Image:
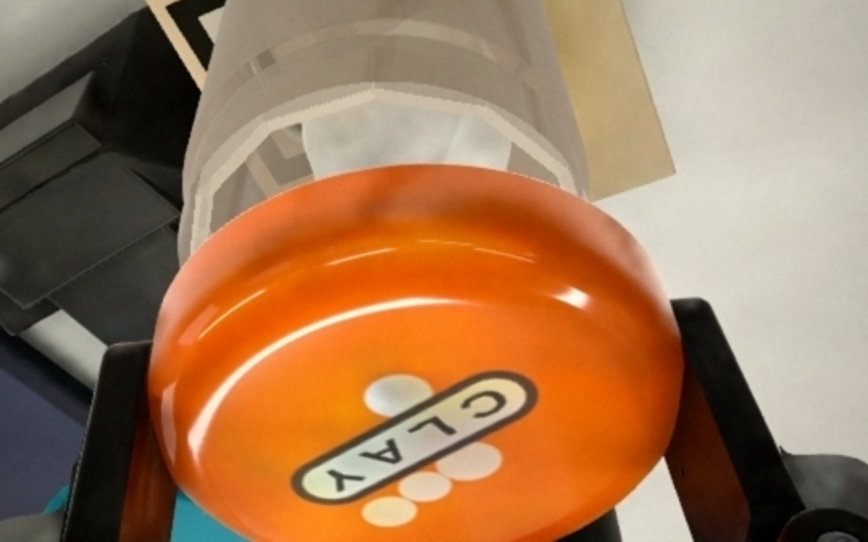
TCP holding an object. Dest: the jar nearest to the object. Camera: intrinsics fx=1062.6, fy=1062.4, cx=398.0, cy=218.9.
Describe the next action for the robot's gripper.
Tilt the object's rear end 6° nearer to the camera, pivoting on its leading end. Move the object 3 mm to the left and 2 mm further from the camera. Then guide it straight on.
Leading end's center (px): (413, 356)
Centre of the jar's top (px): (389, 265)
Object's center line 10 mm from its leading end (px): (418, 412)
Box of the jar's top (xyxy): [189, 93, 587, 403]
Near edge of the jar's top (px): (383, 89)
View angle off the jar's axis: 39°
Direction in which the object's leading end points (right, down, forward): [-0.05, -0.68, 0.73]
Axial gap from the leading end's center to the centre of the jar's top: 23 mm
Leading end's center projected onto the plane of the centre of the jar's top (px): (409, 253)
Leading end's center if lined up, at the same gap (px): (391, 369)
